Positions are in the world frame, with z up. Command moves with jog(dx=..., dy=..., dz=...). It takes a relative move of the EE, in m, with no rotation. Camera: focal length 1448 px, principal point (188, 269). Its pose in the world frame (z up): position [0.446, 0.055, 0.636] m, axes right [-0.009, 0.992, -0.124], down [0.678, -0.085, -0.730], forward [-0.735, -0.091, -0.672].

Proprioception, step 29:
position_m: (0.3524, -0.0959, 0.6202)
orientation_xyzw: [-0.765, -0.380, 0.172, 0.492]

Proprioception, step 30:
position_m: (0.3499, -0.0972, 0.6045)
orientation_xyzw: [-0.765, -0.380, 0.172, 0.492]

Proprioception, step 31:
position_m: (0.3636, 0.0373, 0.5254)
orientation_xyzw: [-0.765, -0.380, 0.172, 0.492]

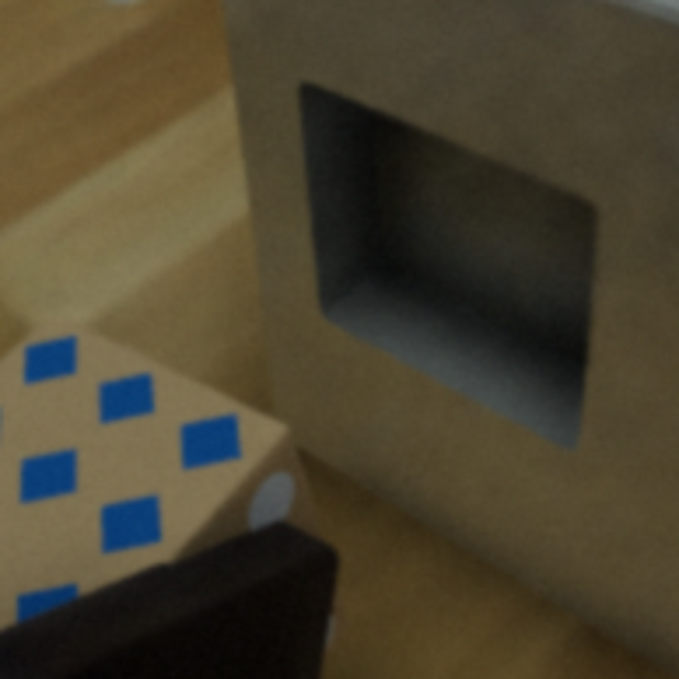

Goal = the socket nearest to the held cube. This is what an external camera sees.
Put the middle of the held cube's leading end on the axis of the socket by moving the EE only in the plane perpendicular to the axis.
jog(dx=0.0040, dy=0.0043, dz=0.0069)
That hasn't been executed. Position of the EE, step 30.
(0.3499, -0.0972, 0.6045)
